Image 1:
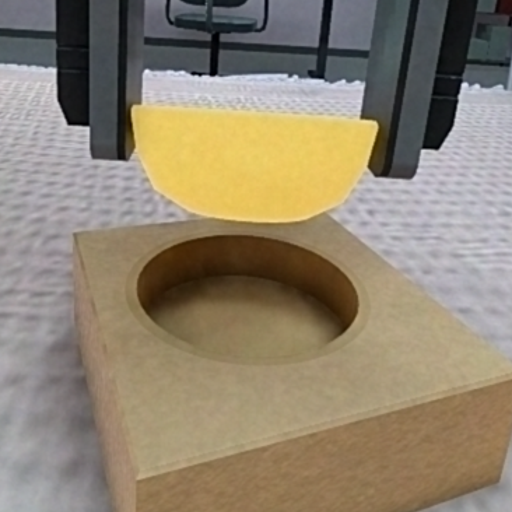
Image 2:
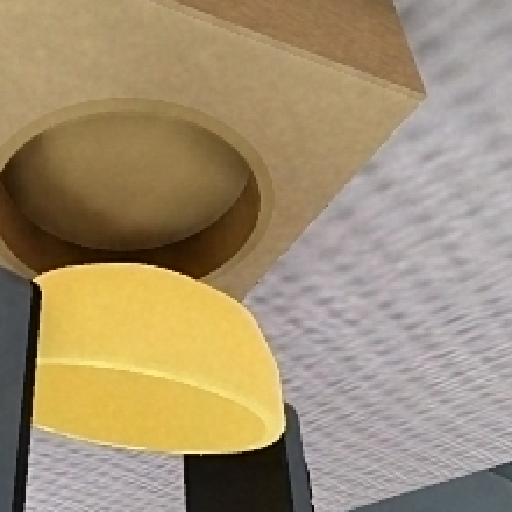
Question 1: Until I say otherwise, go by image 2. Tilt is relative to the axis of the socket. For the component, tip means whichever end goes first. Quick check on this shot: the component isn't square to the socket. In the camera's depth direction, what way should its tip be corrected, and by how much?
Away from the camera, 11°
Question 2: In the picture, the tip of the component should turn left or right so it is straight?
left
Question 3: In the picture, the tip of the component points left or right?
right
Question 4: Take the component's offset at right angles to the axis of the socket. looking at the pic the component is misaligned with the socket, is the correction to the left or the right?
to the left
